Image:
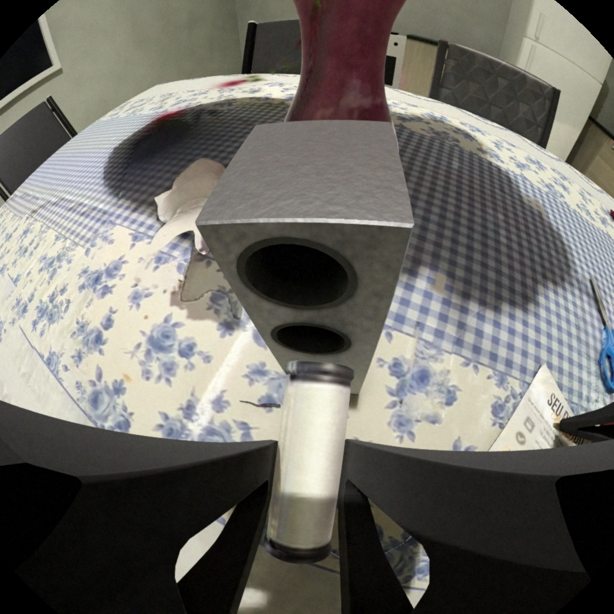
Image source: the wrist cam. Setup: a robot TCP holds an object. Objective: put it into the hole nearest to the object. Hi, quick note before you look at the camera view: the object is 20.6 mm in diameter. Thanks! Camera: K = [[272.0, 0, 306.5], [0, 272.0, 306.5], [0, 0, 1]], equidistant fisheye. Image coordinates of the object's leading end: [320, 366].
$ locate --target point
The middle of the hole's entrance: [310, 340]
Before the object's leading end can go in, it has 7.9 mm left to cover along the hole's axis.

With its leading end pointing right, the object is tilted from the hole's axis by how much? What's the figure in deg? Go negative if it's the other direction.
-1

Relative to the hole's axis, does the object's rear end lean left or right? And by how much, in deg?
right, 1 degree

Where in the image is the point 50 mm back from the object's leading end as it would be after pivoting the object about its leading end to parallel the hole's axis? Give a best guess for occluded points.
[297, 532]

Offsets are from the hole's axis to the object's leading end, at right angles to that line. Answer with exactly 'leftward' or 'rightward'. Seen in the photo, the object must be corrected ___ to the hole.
leftward

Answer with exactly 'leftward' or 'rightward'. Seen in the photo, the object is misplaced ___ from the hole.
rightward

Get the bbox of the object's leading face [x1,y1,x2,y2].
[286, 360, 354, 372]

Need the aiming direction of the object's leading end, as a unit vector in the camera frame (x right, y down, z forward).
[0.12, -0.93, 0.34]

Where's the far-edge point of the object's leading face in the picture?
[318, 370]

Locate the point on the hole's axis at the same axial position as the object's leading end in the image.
[307, 365]

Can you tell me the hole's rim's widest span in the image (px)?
70 px

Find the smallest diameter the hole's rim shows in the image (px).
26 px

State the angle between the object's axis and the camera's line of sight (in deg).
82 degrees

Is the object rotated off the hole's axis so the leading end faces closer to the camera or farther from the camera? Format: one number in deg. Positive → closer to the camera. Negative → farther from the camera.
9

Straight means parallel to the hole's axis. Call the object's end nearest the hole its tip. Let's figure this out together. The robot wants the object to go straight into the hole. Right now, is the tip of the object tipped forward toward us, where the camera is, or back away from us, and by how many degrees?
Forward toward us, 9 degrees.

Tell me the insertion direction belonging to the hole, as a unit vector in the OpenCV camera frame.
[0.13, -0.87, 0.48]

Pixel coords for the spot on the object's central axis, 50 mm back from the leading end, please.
[300, 524]
